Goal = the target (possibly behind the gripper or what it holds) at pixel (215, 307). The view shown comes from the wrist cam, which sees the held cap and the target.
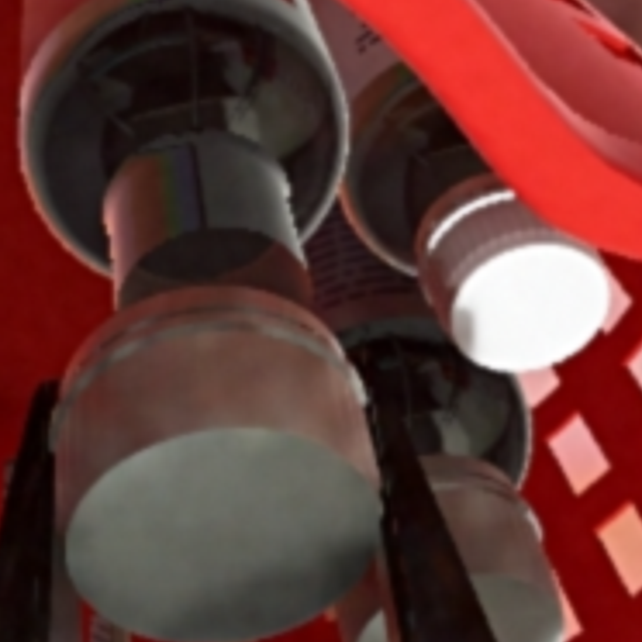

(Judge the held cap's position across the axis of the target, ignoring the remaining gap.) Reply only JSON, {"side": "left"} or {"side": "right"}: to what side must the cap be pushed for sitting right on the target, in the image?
{"side": "right"}
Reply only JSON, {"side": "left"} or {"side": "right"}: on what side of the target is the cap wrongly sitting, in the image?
{"side": "left"}
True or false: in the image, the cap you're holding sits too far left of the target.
True
